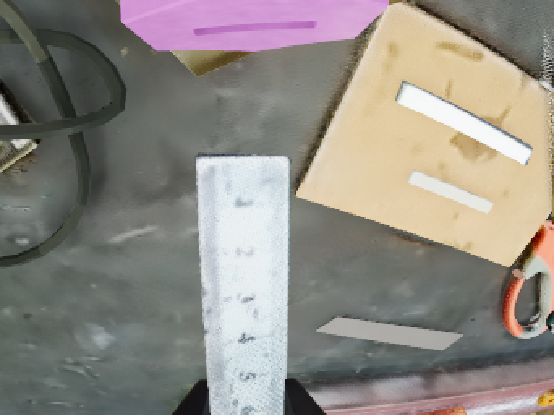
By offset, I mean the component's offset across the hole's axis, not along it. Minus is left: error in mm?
-4.0 mm
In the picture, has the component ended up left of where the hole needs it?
Yes
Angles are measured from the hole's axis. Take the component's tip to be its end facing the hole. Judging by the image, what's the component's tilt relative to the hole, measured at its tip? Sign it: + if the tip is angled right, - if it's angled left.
4°
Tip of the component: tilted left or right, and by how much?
Right by 4°
